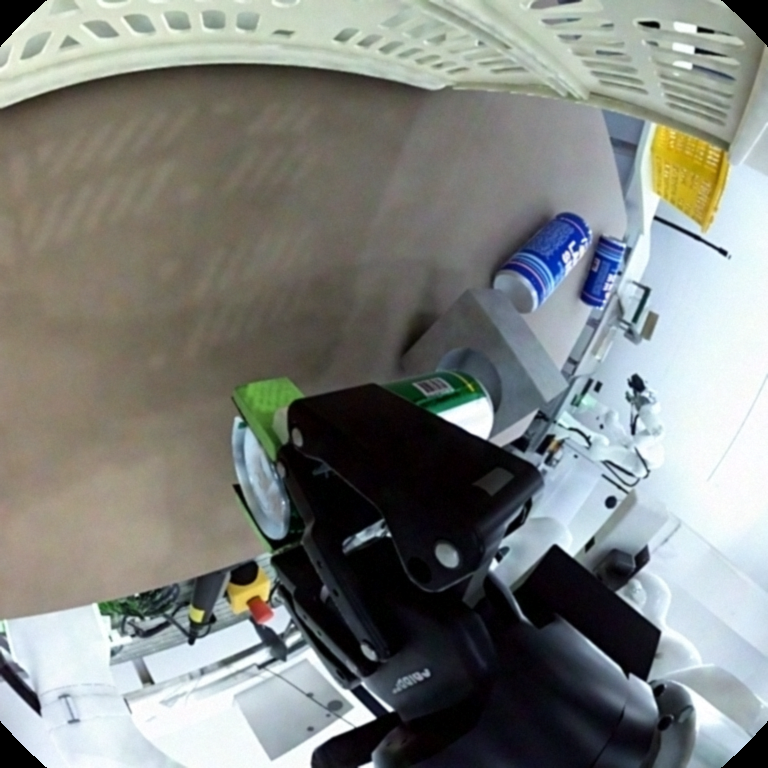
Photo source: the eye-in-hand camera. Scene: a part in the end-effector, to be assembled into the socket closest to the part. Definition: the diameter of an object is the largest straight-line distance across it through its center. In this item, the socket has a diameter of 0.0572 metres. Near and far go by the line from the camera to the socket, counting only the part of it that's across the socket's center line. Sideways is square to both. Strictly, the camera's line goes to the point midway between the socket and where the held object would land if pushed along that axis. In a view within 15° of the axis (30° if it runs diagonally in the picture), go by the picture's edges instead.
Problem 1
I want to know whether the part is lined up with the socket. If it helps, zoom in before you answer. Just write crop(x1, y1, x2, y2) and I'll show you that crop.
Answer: crop(150, 100, 610, 560)
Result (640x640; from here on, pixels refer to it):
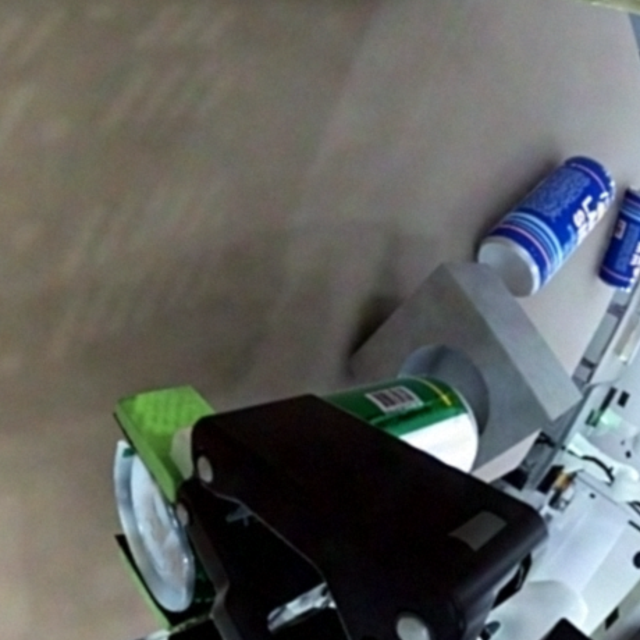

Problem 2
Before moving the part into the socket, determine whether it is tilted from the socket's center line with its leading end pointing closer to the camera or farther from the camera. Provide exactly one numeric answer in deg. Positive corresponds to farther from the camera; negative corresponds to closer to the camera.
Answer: -2.2

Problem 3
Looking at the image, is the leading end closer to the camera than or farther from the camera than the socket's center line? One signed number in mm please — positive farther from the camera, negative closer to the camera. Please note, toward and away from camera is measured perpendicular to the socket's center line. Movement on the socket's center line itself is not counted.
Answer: -12

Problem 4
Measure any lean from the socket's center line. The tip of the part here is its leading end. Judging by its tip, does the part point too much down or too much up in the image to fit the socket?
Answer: down

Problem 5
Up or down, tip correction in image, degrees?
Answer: Up 3.5°
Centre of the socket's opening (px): (440,399)
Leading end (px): (433,431)
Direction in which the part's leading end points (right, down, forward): [0.75, -0.16, 0.64]
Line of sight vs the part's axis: 39.4 degrees
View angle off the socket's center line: 35.0 degrees
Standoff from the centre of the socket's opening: 32 mm
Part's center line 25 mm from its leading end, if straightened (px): (400,446)
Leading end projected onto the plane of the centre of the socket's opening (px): (467,414)
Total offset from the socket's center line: 17 mm
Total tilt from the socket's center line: 4.2 degrees
